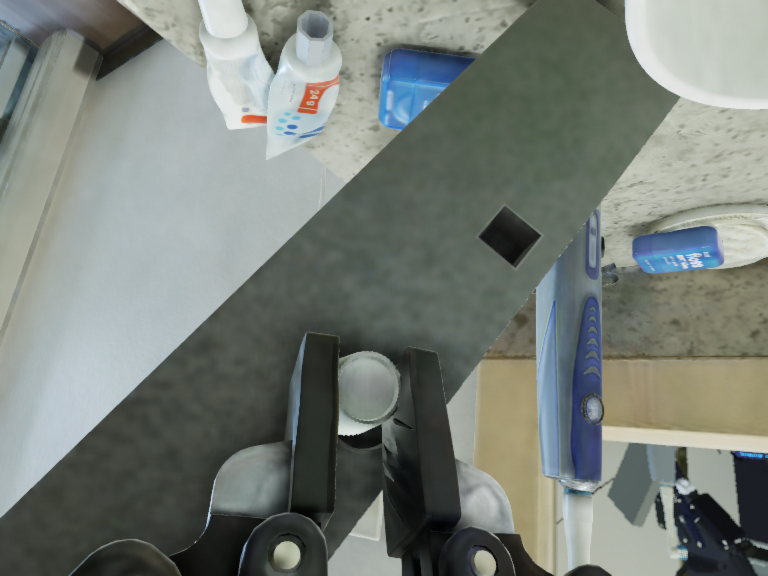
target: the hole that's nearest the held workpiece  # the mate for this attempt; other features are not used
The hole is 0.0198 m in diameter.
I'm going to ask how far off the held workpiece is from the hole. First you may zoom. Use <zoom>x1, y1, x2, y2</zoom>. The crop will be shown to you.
<zoom>230, 260, 460, 490</zoom>
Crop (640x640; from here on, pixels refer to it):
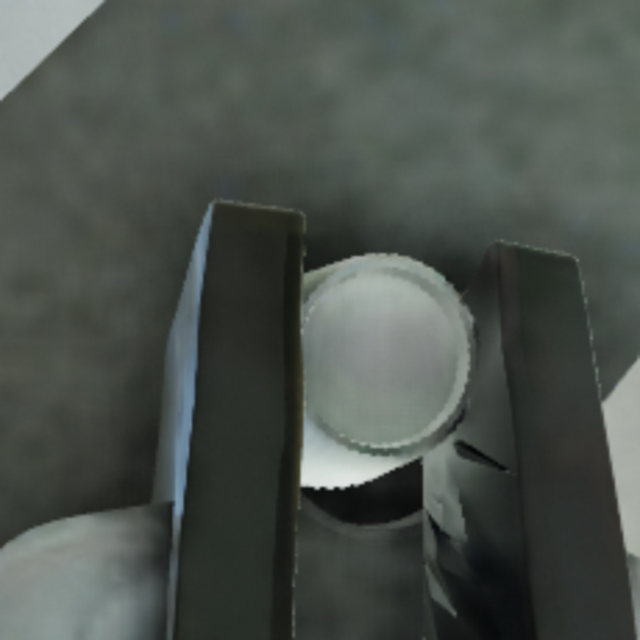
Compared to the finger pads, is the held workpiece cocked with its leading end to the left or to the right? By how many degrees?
1° right
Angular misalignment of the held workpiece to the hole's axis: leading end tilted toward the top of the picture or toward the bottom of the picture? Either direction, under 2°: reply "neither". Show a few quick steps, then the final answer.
Leading end at (330, 377)
10 mm back along its center line: (356, 369)
If it were straight, that would be at (341, 368)
The difference has a component of 0.7 px toward the bottom of the picture
At about 12.48 px/mm, that's 0.7 / 12.48 = 0.1 mm
Its tail end leans asin(0.1 / 10) = 1° that way, so its leading end points toward the top of the picture
Final answer: neither
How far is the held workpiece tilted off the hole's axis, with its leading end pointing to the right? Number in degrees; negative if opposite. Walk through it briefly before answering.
Leading end at (330, 377)
10 mm back along its center line: (356, 369)
If it were straight, that would be at (341, 368)
The difference has a component of 15.2 px to the right
At about 12.19 px/mm, that's 15.2 / 12.19 = 1.2 mm
Its tail end leans asin(1.2 / 10) = 7° that way, so its leading end points to the left
Final answer: -7
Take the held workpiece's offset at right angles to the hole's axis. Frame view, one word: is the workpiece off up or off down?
up
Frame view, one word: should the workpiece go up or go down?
down
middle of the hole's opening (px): (385, 412)
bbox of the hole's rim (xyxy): [274, 302, 493, 529]
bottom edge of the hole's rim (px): (384, 530)
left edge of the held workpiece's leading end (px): (222, 375)
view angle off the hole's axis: 8°
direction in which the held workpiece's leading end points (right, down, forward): [-0.28, 0.27, 0.92]
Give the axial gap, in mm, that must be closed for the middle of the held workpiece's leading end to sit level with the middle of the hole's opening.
Can't tell exactly from nearly end-on: about 0 to 11 mm. A side view would settle it.
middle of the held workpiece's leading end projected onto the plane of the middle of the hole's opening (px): (329, 378)
